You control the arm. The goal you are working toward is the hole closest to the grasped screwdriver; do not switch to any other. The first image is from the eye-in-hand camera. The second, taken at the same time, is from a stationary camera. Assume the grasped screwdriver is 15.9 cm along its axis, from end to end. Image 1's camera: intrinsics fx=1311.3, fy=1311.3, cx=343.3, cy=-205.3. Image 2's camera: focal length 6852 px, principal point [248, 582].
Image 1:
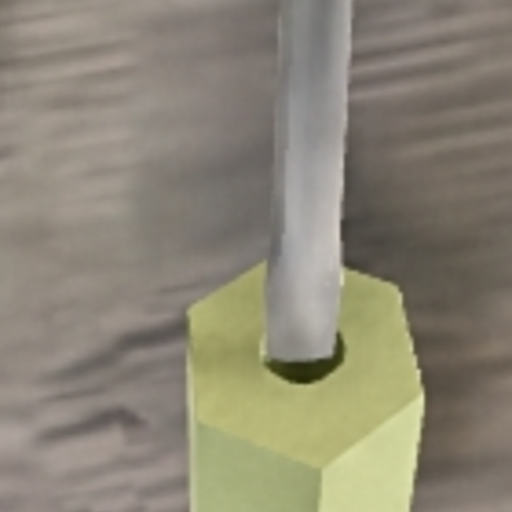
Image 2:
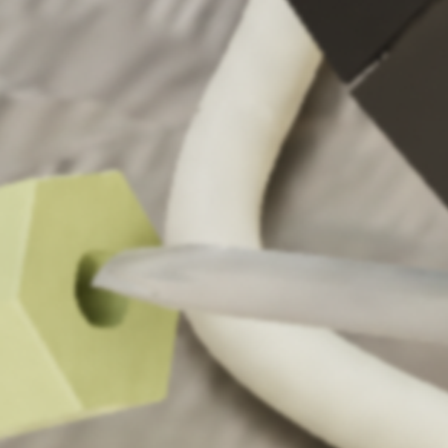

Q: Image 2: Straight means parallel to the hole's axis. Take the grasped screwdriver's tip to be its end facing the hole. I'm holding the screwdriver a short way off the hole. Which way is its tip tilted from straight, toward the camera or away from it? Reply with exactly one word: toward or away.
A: toward
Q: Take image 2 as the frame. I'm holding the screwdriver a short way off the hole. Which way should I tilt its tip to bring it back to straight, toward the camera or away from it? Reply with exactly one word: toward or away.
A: away
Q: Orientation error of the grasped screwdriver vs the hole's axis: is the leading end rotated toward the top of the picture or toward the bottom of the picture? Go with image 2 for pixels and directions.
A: up
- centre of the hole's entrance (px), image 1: [302, 349]
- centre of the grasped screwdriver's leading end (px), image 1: [299, 357]
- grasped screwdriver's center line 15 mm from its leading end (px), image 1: [307, 196]
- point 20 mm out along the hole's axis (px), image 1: [312, 187]
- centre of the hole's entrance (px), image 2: [102, 288]
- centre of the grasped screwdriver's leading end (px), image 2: [107, 266]
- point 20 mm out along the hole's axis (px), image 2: [296, 240]
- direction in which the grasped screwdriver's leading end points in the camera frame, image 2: [-0.86, -0.12, 0.50]
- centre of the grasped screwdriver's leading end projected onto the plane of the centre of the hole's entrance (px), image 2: [95, 269]
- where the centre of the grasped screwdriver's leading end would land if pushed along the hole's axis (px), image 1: [299, 366]
